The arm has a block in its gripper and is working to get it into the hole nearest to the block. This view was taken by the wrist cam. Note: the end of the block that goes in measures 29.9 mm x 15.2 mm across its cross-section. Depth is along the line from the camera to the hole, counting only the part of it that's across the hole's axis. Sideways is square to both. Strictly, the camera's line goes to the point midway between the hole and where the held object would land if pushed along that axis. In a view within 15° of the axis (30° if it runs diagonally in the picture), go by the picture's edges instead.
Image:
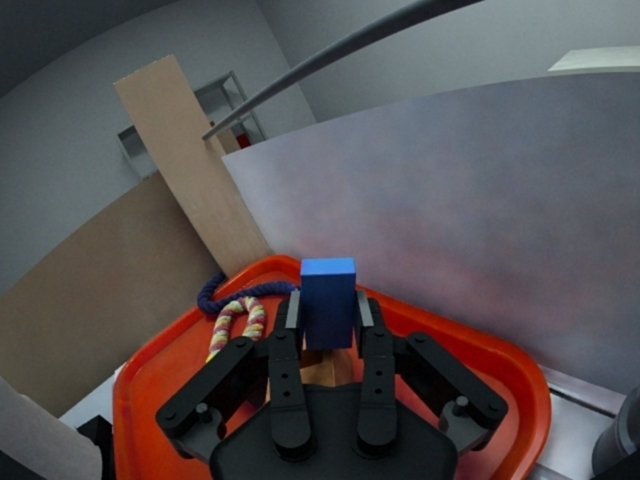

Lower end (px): [329, 341]
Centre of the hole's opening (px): [301, 359]
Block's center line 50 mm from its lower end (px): [327, 280]
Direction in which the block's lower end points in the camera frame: [0.04, 0.87, 0.49]
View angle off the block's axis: 42°
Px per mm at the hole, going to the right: 1.5
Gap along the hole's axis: 6 mm
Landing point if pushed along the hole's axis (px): [332, 346]
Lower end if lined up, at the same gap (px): [297, 354]
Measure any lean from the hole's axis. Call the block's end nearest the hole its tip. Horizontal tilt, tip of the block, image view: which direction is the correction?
Right
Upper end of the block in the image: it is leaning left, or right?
right
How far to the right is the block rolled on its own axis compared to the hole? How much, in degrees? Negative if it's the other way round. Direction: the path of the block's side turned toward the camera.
-2
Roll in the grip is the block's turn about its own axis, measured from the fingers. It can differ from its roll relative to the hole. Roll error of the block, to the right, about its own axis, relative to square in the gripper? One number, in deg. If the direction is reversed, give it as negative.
0
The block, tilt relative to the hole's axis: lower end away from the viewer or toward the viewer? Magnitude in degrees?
Away, 12°
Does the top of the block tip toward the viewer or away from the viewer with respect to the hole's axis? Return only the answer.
Toward
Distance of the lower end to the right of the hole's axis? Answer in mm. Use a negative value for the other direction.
22
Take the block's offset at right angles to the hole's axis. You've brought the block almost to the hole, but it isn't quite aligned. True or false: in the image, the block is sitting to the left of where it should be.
False
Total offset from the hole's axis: 23 mm
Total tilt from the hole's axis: 22°
